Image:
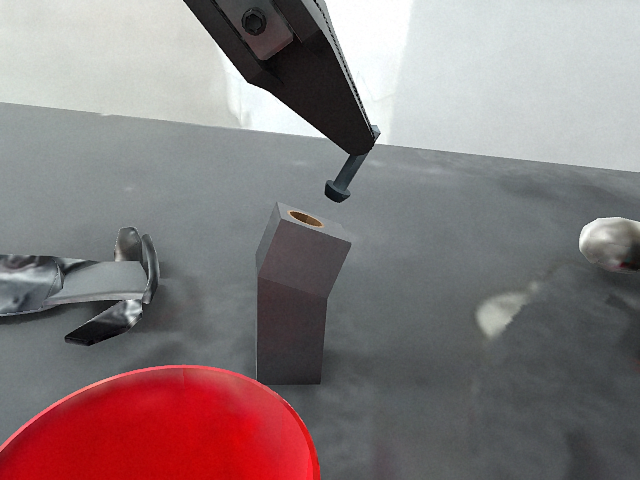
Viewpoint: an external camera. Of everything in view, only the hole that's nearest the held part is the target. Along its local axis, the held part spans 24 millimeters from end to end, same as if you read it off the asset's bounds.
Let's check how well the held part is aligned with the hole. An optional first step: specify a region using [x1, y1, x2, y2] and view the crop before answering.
[240, 70, 420, 250]
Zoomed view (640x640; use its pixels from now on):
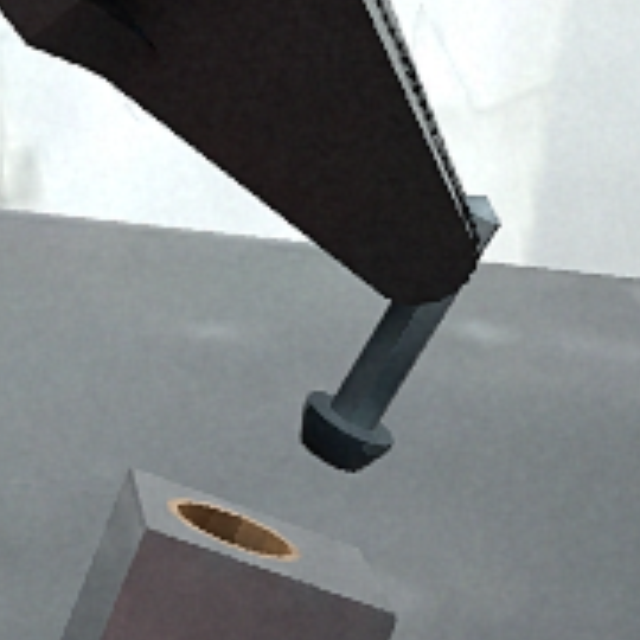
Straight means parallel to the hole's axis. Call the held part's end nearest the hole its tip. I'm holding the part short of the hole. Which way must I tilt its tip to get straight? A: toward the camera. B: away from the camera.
A
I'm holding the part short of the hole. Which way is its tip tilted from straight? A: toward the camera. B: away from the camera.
B
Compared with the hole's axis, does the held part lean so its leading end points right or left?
left
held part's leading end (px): [327, 457]
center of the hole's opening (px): [234, 529]
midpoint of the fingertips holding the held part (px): [469, 312]
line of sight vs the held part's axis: 70°
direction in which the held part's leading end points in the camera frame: [-0.48, 0.78, 0.40]
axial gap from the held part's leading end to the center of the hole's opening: 9 mm
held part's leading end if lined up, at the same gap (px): [275, 432]
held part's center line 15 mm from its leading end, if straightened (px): [403, 278]
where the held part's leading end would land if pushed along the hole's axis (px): [285, 555]
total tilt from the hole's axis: 11°
